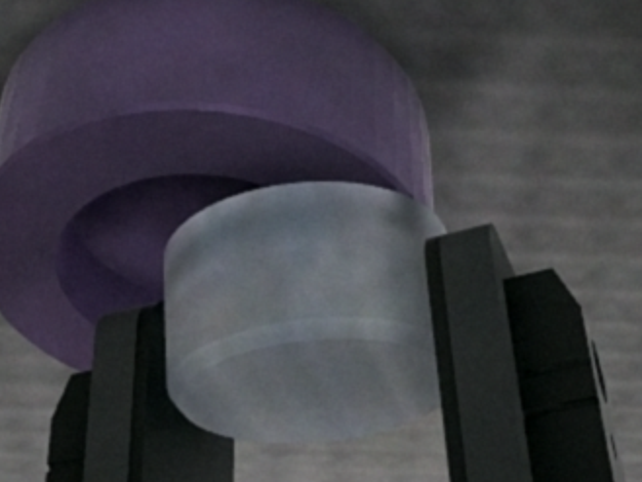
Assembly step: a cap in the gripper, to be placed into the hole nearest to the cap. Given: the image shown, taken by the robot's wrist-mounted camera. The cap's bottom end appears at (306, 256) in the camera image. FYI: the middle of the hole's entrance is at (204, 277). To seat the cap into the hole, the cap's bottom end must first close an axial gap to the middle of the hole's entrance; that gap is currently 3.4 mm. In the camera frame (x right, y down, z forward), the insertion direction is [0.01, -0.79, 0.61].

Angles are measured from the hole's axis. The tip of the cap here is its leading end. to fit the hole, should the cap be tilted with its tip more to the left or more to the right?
right
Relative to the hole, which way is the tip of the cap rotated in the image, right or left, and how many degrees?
Left, 6 degrees
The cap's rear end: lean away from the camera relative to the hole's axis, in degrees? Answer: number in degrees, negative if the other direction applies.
12
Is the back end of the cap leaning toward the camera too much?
No
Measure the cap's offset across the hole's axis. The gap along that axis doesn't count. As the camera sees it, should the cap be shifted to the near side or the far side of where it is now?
the far side
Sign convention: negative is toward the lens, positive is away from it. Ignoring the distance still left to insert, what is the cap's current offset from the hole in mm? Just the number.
-8.9
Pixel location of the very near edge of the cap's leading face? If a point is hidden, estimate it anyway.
(319, 181)
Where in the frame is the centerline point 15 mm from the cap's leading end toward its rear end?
(316, 382)
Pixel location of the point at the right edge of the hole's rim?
(352, 285)
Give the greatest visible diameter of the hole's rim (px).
299 px
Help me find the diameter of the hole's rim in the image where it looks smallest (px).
187 px
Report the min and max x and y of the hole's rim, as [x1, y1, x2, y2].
[55, 174, 352, 362]
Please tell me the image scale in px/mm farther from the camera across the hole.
5.3
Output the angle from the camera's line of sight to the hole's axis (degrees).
51°
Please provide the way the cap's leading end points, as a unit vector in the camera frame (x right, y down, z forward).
[-0.08, -0.90, 0.43]
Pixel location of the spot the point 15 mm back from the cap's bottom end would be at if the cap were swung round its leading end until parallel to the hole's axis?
(303, 368)
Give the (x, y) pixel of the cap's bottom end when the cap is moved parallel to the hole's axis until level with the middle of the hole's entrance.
(306, 233)
